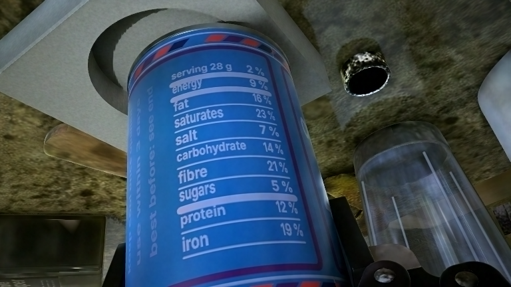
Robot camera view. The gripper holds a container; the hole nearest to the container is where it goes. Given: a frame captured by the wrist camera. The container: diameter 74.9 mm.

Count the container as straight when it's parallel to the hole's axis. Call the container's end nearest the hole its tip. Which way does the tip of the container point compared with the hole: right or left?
Left
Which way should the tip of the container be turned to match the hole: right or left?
Right
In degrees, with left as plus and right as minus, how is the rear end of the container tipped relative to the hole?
-1.8°
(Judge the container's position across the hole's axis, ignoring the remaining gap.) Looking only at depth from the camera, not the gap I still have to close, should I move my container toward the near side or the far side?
Toward the far side.
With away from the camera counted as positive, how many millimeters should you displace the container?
4.9 mm
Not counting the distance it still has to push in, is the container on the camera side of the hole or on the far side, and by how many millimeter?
On the camera side, 4.9 mm.
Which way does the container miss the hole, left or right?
right
